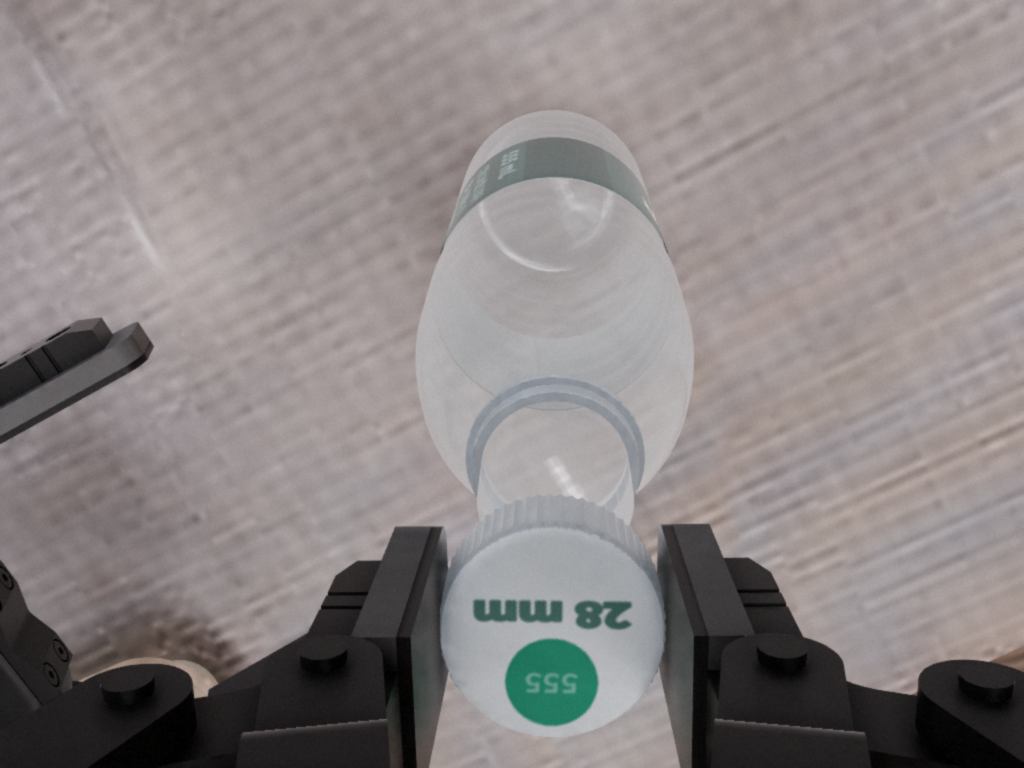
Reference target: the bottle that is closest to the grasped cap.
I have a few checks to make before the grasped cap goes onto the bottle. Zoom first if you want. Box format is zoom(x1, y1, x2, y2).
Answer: zoom(370, 290, 800, 720)
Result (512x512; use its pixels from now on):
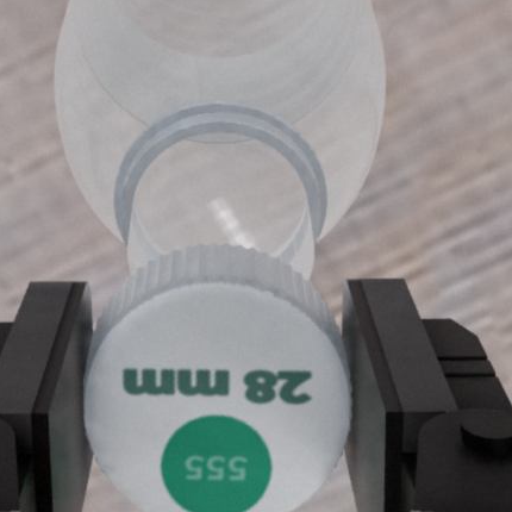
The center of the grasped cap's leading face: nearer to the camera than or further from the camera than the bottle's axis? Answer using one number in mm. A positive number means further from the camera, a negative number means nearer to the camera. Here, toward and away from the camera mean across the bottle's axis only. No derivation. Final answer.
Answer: 2
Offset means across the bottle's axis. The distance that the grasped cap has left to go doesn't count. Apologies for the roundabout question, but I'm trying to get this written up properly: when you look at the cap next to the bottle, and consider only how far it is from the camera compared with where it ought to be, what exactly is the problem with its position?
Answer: It's too far from the camera
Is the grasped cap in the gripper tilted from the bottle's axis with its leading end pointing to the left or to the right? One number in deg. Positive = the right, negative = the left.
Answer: 0
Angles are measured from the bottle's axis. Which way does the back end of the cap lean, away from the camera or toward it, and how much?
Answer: Toward the camera, 11 degrees.
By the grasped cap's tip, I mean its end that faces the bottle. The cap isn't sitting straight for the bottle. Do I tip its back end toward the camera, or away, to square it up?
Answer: Away
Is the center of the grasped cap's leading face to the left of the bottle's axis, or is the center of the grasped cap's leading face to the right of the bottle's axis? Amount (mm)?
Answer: 1 mm left
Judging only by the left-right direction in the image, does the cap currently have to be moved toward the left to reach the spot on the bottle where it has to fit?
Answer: No
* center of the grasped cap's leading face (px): [216, 365]
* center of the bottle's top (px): [220, 253]
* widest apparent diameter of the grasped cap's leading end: 257 px
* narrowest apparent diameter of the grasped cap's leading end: 243 px
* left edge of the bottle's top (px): [126, 254]
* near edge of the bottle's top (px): [219, 166]
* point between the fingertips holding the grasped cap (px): [216, 379]
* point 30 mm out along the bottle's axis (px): [222, 369]
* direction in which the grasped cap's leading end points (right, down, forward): [0.03, -0.16, 0.99]
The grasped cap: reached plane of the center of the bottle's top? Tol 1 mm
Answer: no
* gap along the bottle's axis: 27 mm
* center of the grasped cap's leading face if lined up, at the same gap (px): [222, 354]
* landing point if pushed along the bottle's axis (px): [215, 264]
